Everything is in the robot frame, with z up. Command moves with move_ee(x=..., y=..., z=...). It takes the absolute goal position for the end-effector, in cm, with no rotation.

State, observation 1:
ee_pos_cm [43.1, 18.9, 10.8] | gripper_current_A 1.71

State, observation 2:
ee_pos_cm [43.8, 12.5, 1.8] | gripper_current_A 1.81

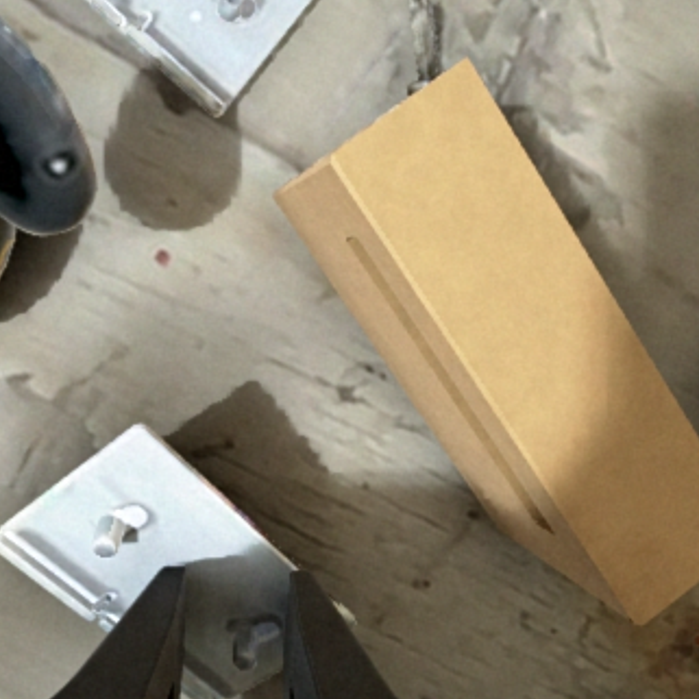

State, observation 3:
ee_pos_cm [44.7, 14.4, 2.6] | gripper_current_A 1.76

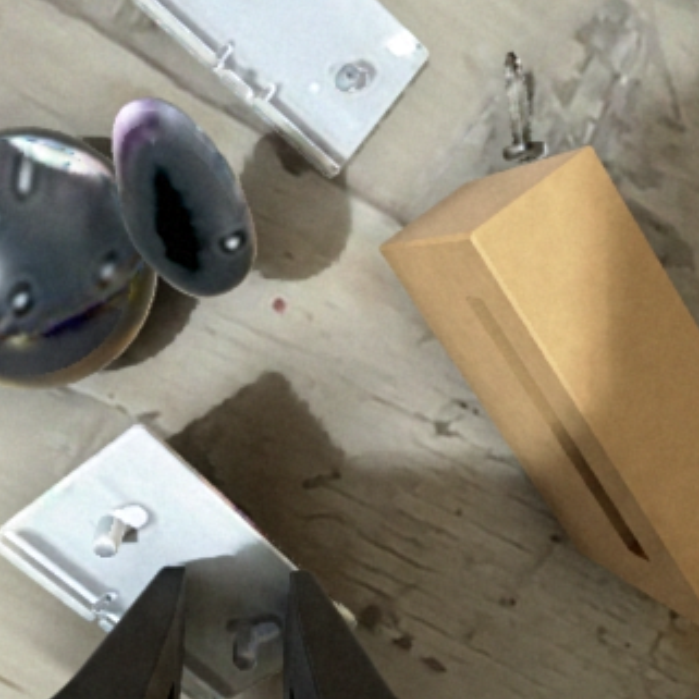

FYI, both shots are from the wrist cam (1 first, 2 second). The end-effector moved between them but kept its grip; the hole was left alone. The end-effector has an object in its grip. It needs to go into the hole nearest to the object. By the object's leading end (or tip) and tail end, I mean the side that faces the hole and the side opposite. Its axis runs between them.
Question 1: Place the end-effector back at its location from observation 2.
move_ee(x=43.8, y=12.5, z=1.8)
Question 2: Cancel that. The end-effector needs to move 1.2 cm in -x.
move_ee(x=43.5, y=14.4, z=2.6)
